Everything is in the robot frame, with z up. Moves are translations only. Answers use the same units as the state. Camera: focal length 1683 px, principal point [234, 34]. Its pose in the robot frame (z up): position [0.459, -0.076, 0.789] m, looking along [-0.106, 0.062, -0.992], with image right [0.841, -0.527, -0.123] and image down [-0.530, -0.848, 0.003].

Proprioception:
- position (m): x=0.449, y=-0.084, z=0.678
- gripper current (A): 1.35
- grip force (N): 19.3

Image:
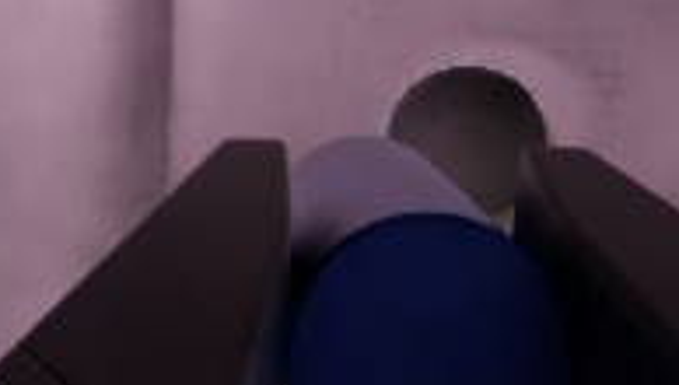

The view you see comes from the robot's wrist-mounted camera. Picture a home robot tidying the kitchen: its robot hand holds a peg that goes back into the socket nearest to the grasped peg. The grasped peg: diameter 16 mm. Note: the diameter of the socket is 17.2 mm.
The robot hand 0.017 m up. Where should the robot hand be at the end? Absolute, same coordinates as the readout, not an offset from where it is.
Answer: x=0.449, y=-0.084, z=0.695
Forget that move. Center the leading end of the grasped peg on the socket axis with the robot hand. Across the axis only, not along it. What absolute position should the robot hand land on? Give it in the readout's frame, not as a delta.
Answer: x=0.459, y=-0.085, z=0.678
